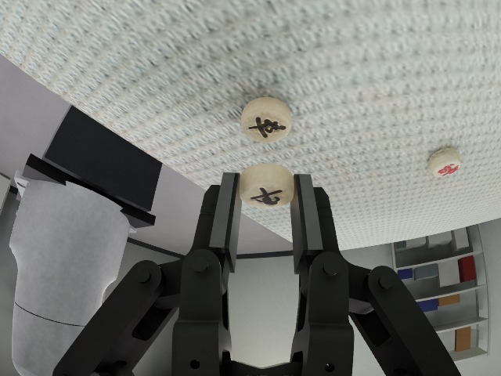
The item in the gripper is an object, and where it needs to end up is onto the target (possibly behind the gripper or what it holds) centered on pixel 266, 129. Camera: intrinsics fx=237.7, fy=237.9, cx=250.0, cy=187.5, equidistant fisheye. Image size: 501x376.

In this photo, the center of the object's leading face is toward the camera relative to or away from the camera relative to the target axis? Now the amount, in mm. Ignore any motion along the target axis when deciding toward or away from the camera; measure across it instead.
away, 6.4 mm

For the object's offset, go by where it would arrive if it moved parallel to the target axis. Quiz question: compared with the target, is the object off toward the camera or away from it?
Away from it

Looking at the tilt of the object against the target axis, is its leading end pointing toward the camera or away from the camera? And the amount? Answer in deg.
away, 1°

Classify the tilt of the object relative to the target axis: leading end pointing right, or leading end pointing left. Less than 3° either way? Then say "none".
none

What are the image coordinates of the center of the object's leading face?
[266, 176]

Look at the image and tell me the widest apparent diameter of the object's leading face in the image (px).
53 px

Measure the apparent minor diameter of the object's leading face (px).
27 px

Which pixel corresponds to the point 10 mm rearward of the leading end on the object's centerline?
[266, 196]

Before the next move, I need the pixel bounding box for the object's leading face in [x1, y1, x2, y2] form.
[240, 161, 293, 188]

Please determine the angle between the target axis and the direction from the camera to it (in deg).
49°

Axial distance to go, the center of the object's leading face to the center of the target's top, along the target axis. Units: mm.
22.7 mm

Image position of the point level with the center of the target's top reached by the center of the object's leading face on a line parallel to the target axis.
[267, 137]
